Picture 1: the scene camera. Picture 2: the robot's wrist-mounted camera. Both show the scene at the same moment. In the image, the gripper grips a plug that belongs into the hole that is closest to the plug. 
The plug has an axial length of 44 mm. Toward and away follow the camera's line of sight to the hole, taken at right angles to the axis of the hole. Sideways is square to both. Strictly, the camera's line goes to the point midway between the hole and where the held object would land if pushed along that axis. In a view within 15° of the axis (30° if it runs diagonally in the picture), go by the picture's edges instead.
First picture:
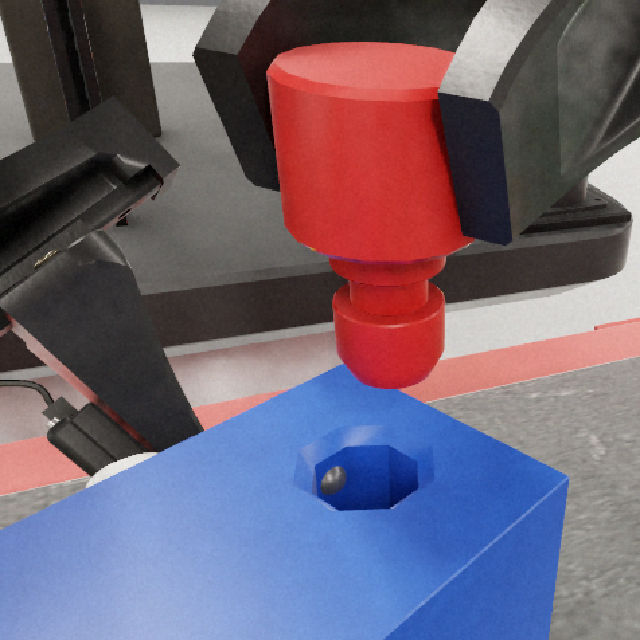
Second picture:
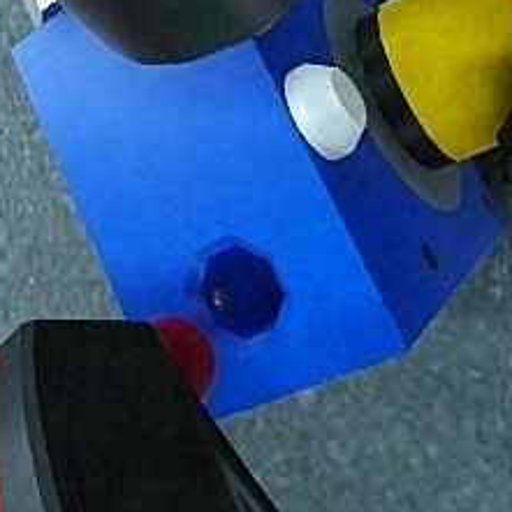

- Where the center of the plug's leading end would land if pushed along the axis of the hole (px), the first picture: x=393, y=458

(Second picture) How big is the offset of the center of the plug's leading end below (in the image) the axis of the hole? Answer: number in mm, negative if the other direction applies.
+4
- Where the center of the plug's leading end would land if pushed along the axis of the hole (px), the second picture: x=236, y=320
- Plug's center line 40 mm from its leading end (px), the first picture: x=382, y=97
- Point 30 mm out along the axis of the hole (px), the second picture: x=143, y=352
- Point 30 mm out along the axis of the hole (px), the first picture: x=357, y=299
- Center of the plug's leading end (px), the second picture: x=186, y=354
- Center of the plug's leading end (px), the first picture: x=391, y=367
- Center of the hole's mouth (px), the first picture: x=365, y=465
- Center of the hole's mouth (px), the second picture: x=235, y=295

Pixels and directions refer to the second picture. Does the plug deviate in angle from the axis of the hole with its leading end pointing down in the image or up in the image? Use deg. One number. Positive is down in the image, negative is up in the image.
+2

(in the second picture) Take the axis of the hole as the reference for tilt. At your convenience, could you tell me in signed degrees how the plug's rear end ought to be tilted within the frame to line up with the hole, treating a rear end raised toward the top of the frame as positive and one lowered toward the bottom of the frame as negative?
-2°

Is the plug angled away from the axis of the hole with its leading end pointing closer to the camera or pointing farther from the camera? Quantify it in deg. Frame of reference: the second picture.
Closer, 1 degree
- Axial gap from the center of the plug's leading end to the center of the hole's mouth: 18 mm
